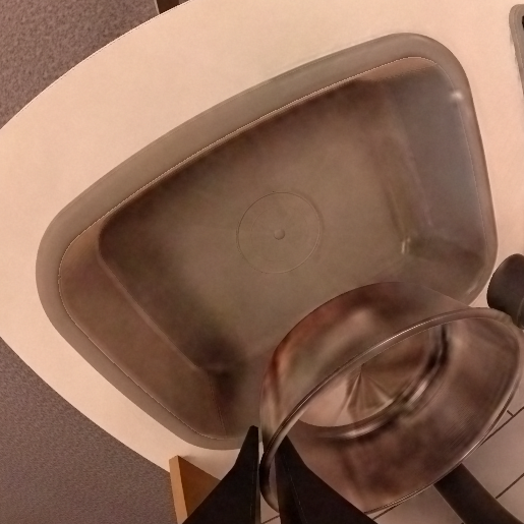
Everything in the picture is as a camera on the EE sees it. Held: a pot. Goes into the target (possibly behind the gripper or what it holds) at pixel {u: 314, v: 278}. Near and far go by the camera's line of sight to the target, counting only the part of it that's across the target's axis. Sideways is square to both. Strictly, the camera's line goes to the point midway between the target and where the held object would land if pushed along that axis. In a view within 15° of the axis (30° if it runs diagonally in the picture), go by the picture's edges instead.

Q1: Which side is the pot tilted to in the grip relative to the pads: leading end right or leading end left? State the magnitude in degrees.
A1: Left, 13°
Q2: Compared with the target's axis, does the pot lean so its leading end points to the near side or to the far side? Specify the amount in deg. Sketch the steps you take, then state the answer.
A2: If it were straight, the pot would be seen about 50° from end-on
It's seen about 50° from end-on
Its rear end leans 50 - 50 = 0°
Answer: 0°
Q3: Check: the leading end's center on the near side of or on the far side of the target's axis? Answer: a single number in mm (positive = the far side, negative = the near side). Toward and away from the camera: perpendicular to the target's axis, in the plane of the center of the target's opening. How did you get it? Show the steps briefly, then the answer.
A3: Leading end at x=360, y=369, target at x=314, y=278
Gap along the axis ≈ 34.6 mm
Pushed straight in, it lands at x=331, y=330
Its miss has a component of 51.9 px to the far side
Scale that way ≈ 1.52 px/mm
Offset = 51.9 / 1.52 = 34.1 mm
Answer: 34.1
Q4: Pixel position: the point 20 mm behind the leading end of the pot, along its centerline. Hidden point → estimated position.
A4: x=380, y=397
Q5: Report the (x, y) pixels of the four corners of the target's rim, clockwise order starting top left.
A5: x=30, y=275, x=445, y=43, x=493, y=278, x=226, y=455
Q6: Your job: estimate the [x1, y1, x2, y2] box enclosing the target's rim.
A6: [30, 43, 493, 455]
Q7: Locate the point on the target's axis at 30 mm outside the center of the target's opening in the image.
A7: x=338, y=309
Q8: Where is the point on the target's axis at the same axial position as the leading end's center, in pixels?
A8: x=343, y=315
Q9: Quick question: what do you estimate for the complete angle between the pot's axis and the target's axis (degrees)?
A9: 1°
